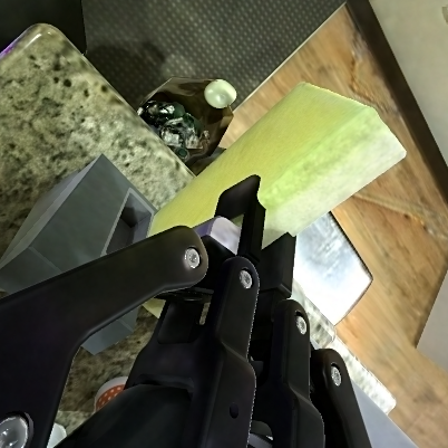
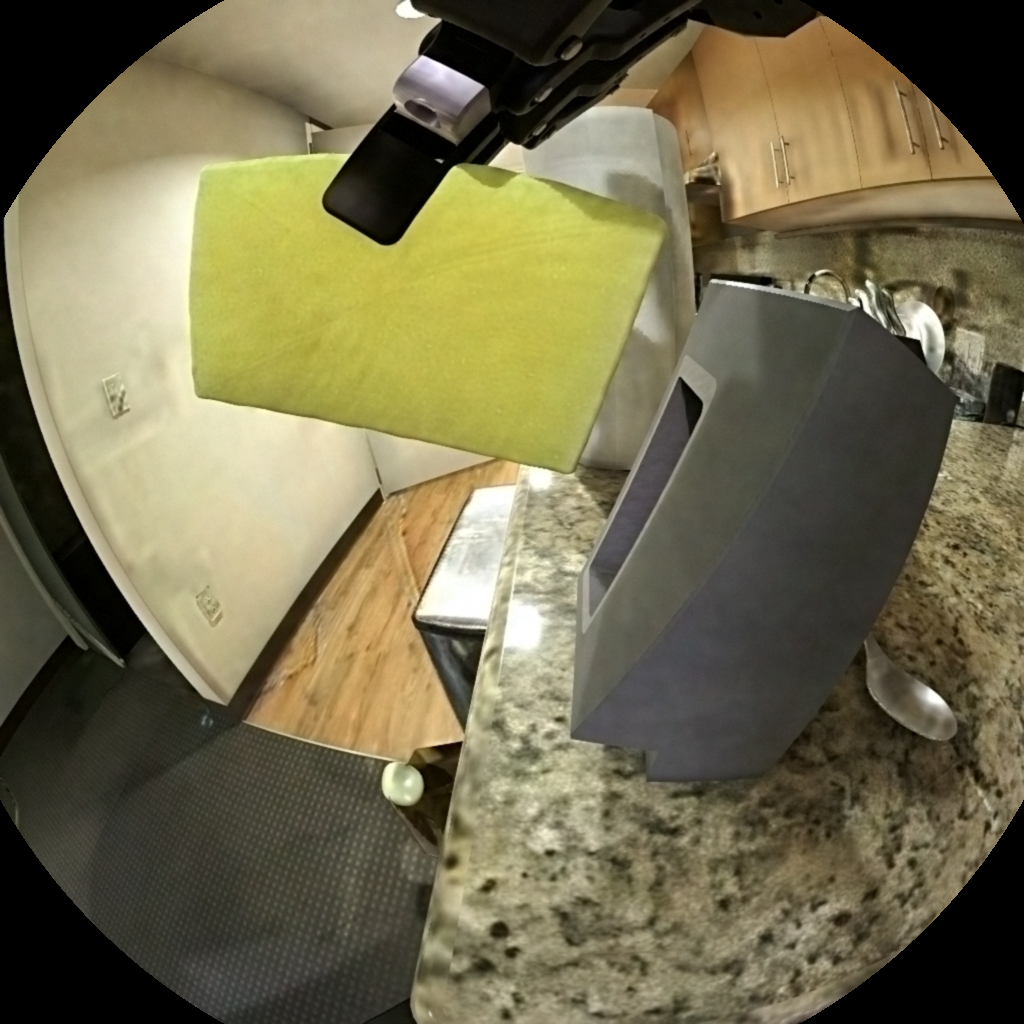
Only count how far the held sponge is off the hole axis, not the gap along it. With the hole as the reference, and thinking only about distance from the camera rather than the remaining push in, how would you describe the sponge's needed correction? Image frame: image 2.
Further from the camera

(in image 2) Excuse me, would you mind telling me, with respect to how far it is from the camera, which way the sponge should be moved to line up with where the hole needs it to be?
Farther from the camera

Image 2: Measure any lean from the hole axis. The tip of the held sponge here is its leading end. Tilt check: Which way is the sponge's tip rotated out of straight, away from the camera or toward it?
The tip is rotated 7° away from the camera.

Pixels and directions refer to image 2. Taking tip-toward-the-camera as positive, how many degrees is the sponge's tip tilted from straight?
-7 degrees

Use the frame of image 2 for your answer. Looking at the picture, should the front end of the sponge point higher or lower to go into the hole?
lower

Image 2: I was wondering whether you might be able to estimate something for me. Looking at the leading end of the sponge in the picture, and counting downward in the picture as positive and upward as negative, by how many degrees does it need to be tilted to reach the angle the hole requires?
+2°

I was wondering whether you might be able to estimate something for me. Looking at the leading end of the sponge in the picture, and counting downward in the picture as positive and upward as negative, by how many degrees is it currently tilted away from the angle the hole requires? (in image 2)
-2°

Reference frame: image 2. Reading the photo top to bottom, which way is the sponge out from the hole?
Toward the top
